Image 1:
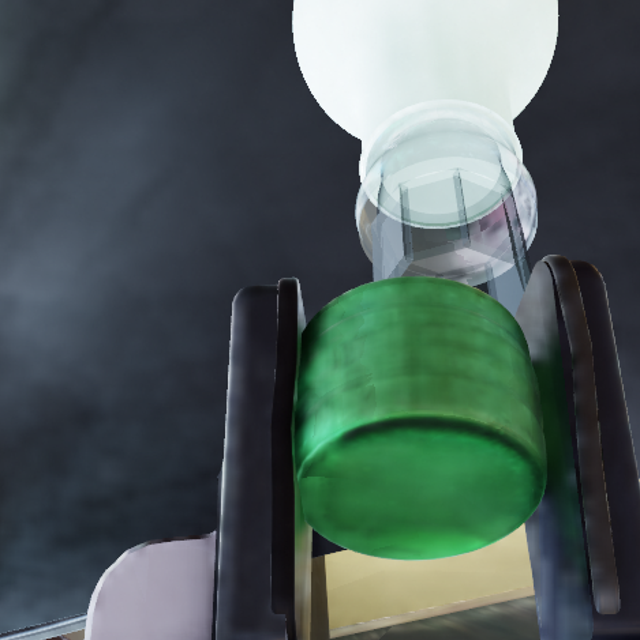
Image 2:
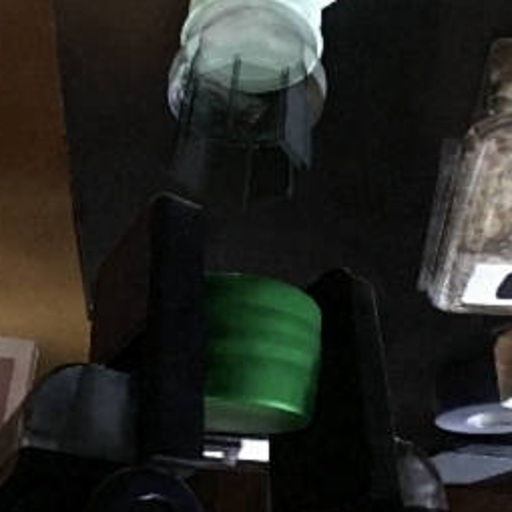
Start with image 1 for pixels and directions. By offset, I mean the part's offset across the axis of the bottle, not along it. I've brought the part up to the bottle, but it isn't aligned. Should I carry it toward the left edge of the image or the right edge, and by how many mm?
The right edge, 6.2 mm
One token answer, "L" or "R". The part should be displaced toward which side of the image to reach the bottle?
R
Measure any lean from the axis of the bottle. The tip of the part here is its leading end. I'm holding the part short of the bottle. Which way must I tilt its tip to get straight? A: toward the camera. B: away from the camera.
A
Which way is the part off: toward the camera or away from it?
Toward the camera, 9.5 mm.
